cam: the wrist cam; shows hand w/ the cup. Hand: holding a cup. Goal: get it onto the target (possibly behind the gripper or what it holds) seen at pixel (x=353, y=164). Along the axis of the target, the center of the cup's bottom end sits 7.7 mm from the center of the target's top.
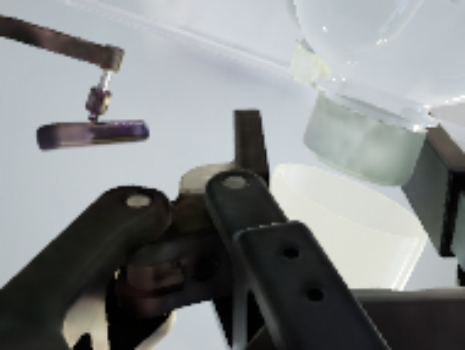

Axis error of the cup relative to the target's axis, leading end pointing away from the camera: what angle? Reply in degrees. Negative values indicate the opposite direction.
1
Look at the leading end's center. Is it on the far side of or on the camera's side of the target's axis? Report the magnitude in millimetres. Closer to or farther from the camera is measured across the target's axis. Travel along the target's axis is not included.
Unclear from this view: somewhere between 11 mm to the camera's side and 1 mm to the far side. A closer look or another angle would help.
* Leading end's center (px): (350, 197)
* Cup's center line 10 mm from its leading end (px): (335, 235)
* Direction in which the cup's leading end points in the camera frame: [0.35, -0.93, -0.07]
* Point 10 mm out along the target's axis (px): (339, 202)
